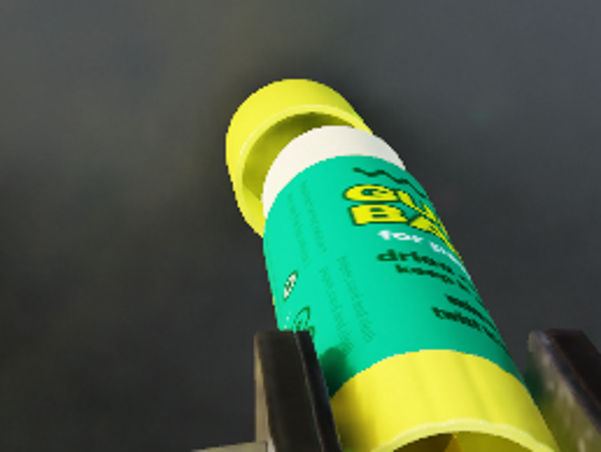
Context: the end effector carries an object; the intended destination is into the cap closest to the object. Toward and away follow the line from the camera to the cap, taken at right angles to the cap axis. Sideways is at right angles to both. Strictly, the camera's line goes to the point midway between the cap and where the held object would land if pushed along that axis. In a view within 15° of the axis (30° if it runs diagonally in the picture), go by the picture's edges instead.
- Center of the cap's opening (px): (310, 179)
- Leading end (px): (332, 187)
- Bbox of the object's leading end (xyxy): [266, 124, 398, 248]
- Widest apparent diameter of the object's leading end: 133 px
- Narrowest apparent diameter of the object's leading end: 122 px
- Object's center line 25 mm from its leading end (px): (350, 239)
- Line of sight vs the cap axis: 17°
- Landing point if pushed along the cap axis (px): (319, 163)
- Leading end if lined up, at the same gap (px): (323, 205)

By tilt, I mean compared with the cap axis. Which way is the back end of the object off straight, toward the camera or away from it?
Away from the camera, by 4°.

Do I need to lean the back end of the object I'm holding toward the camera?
Yes.

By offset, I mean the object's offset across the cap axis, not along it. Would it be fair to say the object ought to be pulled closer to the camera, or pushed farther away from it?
pushed

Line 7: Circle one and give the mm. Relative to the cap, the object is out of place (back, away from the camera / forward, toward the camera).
Forward, toward the camera, 2.2 mm

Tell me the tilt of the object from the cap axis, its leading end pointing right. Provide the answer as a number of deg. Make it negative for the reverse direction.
3
